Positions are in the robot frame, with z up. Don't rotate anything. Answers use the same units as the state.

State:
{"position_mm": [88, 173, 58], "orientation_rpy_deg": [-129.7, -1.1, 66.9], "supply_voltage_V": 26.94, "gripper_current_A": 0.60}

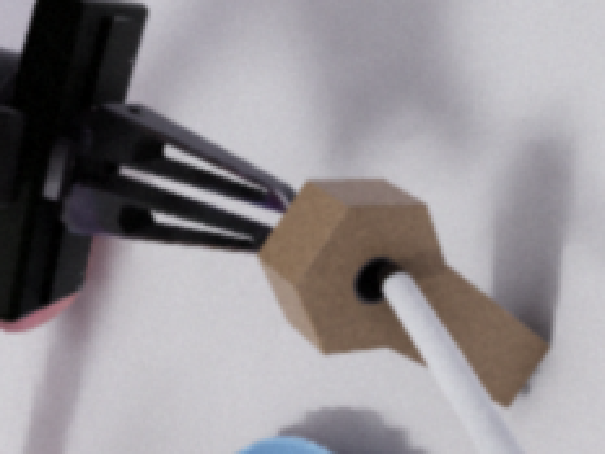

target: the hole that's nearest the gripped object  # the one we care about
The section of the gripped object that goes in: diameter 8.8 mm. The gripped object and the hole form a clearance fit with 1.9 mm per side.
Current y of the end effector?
173 mm
